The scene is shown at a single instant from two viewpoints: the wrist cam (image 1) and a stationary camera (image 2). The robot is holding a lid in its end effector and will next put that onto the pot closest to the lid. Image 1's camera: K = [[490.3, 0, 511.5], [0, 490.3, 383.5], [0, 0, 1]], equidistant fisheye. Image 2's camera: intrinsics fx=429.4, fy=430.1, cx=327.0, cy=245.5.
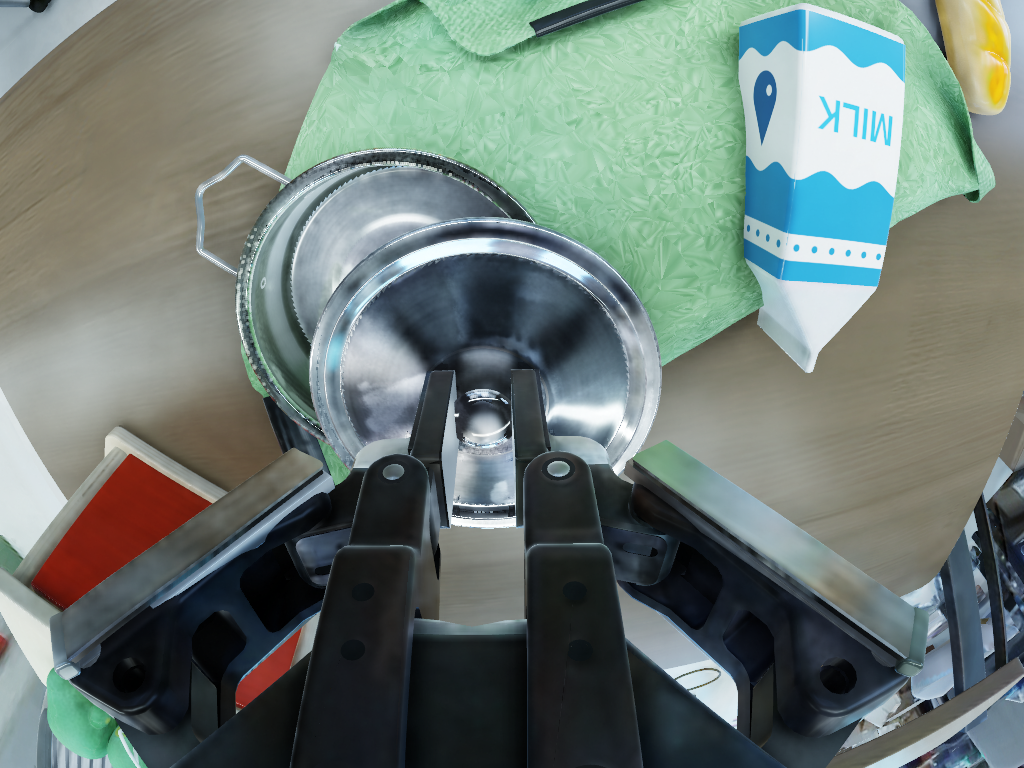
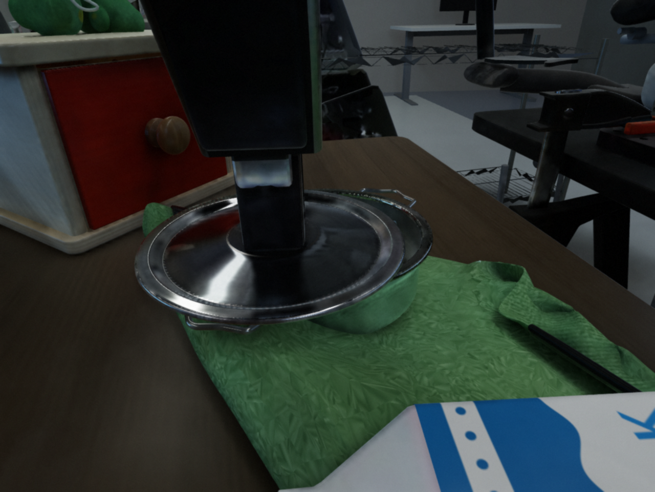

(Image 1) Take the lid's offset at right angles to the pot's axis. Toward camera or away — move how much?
9.9 mm toward the camera.

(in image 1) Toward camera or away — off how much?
9.9 mm away from the camera.

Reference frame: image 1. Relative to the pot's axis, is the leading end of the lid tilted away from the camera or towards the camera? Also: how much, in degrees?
1 deg away

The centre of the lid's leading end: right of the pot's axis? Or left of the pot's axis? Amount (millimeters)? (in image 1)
30.2 mm right

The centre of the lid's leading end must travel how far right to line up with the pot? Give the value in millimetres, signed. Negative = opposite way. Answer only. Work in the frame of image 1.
-30.2
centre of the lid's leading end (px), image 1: (484, 396)
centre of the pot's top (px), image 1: (390, 327)
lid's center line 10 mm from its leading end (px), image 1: (483, 416)
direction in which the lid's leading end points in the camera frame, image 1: [-0.02, -0.49, 0.87]
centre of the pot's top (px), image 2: (321, 227)
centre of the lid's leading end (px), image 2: (274, 243)
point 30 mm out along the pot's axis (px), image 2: (319, 162)
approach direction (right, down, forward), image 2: [0.02, 0.88, 0.48]
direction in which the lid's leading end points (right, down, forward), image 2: [0.01, 0.87, 0.49]
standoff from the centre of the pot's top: 6.6 mm
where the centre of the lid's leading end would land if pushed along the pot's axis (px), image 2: (275, 258)
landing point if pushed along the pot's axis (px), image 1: (485, 385)
